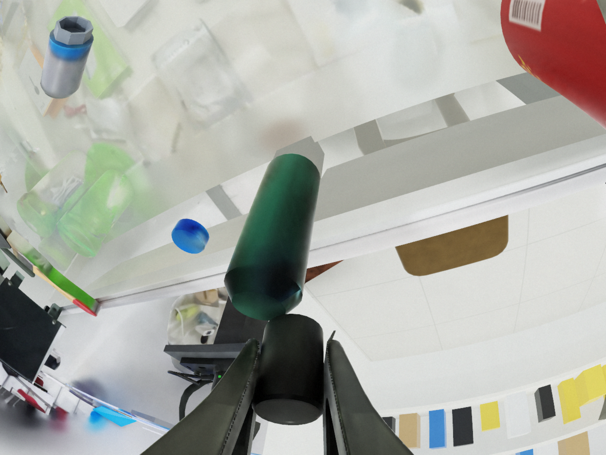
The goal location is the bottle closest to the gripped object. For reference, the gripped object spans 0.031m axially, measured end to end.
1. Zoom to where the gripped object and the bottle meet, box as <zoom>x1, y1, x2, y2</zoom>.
<zoom>180, 260, 370, 450</zoom>
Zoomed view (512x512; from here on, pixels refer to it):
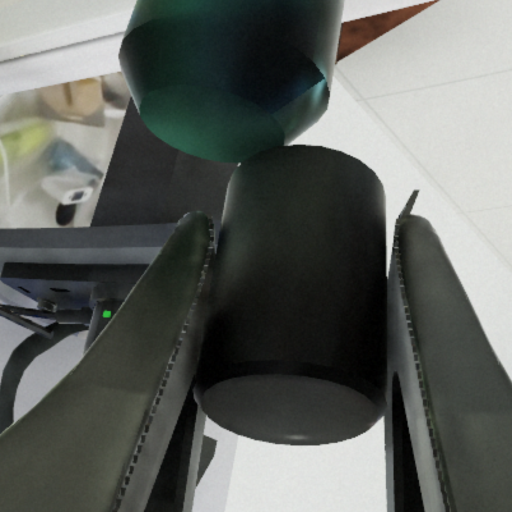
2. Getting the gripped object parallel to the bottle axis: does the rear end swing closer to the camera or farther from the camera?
farther
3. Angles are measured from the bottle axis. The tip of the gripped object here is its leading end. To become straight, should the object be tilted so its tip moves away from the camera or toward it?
It should be tilted so its tip moves toward the camera.
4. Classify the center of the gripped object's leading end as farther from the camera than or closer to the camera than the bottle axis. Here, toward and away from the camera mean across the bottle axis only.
farther
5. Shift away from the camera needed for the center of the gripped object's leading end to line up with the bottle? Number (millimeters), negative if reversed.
-7.4
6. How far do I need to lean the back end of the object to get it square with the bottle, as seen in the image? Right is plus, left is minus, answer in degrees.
-2°
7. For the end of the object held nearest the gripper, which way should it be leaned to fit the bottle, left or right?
left
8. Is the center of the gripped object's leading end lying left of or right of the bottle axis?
right
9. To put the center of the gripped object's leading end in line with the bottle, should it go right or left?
left
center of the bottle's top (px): (211, 126)
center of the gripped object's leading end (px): (306, 198)
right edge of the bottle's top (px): (290, 143)
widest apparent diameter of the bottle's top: 160 px
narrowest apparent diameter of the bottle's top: 76 px
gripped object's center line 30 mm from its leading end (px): (289, 402)
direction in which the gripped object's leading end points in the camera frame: [0.04, -0.49, 0.87]
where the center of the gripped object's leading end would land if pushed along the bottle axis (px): (310, 174)
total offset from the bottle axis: 15.8 mm
